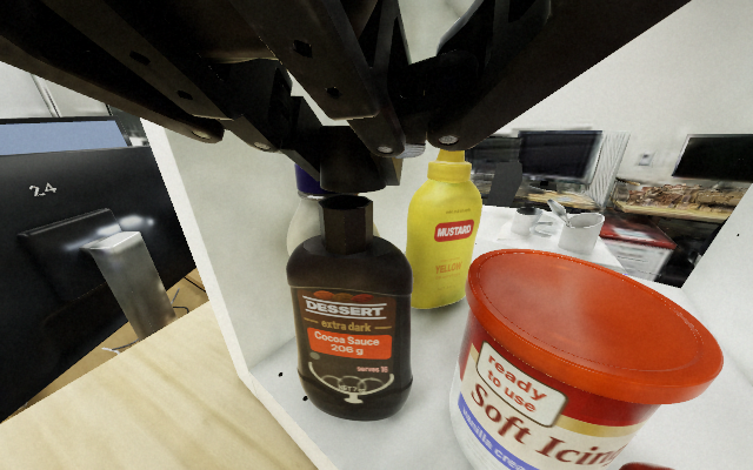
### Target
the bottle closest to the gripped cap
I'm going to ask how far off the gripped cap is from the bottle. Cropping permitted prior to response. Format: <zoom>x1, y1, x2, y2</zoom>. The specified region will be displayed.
<zoom>290, 140, 410, 260</zoom>
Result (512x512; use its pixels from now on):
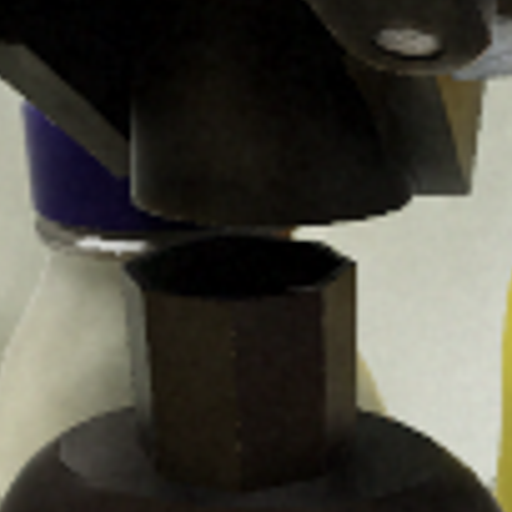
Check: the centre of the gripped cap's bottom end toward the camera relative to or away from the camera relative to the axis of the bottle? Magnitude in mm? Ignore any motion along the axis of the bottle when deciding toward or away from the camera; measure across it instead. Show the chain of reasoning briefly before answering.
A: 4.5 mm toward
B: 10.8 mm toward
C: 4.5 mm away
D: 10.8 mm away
Leading end at (274, 195), bottle at (238, 263)
Gap along the axis ≈ 6.6 mm
Pushed straight on, it lands at (276, 251)
Its miss has a component of 11.1 px away from the camera
Scale that way ≈ 2.45 px/mm
Offset = 11.1 / 2.45 = 4.5 mm
So: C
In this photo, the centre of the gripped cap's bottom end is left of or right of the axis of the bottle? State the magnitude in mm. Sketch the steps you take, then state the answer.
Leading end at (274, 195), bottle at (238, 263)
Gap along the axis ≈ 6.6 mm
Pushed straight on, it lands at (276, 251)
Its miss has a component of 38.2 px right
Scale that way ≈ 8.75 px/mm
Offset = 38.2 / 8.75 = 4.4 mm
So: 4.4 mm right
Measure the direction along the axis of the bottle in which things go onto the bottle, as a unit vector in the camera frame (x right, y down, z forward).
[-0.01, 0.91, 0.42]
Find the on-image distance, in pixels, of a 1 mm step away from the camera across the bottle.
2.5
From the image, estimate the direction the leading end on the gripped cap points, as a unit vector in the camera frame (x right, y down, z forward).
[-0.02, 0.91, 0.40]
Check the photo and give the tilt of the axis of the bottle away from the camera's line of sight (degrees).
74
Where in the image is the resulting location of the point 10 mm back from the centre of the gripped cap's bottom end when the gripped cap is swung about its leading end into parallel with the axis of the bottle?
(271, 104)
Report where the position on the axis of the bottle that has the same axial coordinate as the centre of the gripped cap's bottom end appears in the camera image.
(235, 205)
